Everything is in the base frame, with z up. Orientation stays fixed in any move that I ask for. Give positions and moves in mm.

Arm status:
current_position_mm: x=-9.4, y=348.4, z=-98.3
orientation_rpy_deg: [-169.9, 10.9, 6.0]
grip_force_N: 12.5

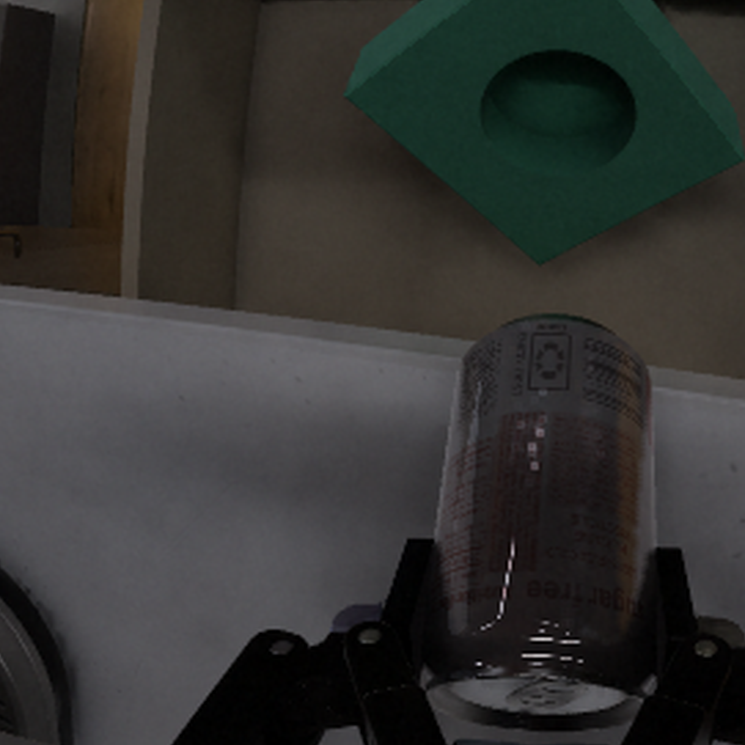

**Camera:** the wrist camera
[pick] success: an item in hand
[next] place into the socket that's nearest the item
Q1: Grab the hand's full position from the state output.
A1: x=-9.4, y=348.4, z=-98.3
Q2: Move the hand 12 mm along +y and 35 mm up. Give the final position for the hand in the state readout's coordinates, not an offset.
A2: x=-9.4, y=360.4, z=-63.3
